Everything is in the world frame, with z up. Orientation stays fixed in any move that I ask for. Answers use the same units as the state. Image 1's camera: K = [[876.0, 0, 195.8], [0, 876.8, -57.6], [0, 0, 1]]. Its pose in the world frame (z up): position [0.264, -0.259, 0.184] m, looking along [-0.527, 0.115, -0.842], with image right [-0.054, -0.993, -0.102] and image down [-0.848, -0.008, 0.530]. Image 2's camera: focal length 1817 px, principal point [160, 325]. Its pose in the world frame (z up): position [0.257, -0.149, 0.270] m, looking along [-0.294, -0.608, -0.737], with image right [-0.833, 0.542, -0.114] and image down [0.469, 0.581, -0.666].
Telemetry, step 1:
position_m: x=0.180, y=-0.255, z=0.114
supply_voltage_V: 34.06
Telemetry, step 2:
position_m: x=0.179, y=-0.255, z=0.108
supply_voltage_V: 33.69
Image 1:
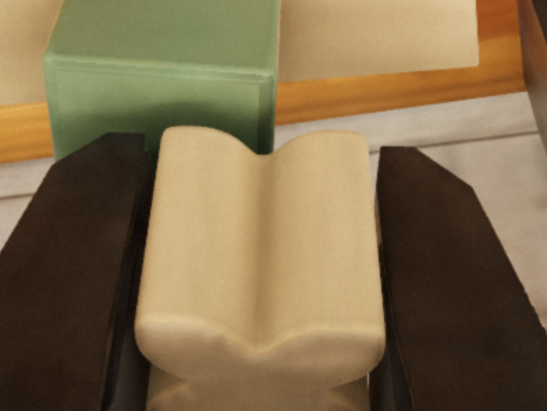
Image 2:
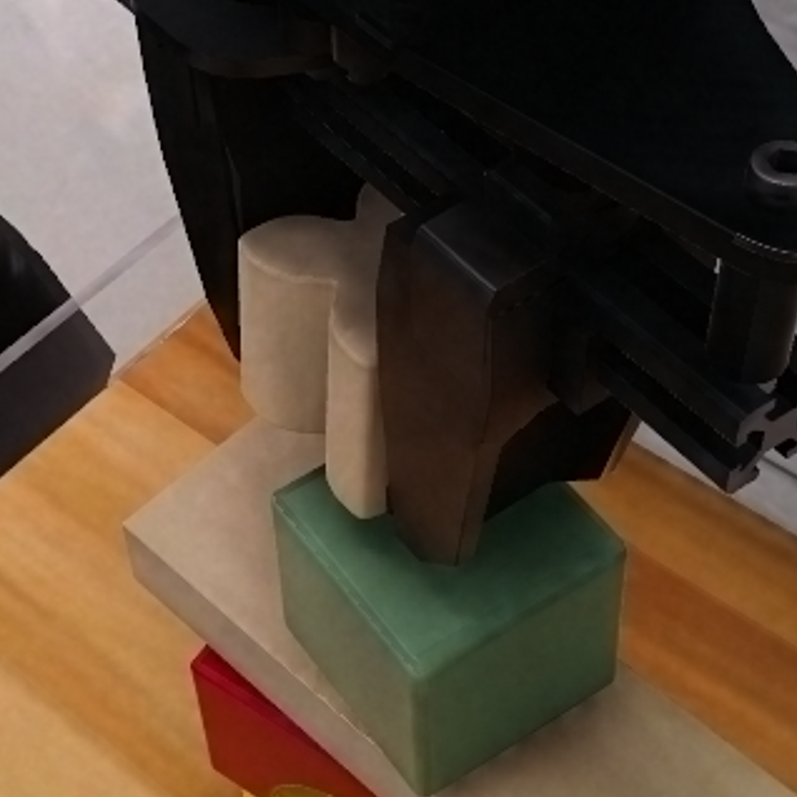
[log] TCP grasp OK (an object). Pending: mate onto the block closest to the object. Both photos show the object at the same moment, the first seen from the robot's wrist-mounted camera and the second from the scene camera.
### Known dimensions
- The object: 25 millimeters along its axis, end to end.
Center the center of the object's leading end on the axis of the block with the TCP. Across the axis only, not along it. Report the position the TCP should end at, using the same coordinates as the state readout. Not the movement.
x=0.181, y=-0.242, z=0.108
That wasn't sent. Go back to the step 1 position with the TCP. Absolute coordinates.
x=0.180, y=-0.255, z=0.114
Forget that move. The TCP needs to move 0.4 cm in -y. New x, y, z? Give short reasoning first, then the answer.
Now at x=0.179, y=-0.255, z=0.108
Move by x=0.000, y=-0.004, z=0.000
x: 0.179 + 0.000 = 0.179
y: -0.255 - 0.004 = -0.259
z: 0.108 + 0.000 = 0.108
=> x=0.179, y=-0.259, z=0.108
